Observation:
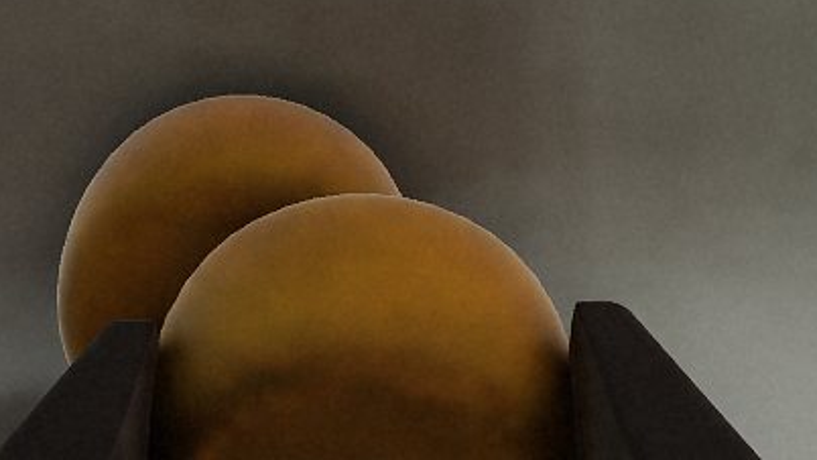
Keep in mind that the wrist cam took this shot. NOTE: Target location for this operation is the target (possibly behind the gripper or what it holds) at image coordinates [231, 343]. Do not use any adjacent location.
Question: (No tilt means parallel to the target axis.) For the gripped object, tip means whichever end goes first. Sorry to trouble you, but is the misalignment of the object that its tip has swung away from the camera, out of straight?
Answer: No
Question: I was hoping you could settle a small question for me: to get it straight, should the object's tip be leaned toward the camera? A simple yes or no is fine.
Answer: No
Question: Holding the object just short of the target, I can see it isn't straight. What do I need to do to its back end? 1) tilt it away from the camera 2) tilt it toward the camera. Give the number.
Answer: 2
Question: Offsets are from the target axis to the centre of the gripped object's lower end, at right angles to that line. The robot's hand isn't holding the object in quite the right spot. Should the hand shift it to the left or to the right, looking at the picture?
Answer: It should shift it to the left.
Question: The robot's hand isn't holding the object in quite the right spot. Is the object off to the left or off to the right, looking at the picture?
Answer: It's off to the right.
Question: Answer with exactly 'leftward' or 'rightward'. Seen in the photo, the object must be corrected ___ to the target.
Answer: leftward
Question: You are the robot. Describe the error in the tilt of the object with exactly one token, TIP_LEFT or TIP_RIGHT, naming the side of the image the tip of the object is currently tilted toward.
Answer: TIP_LEFT
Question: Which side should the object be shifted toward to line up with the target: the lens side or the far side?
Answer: the far side
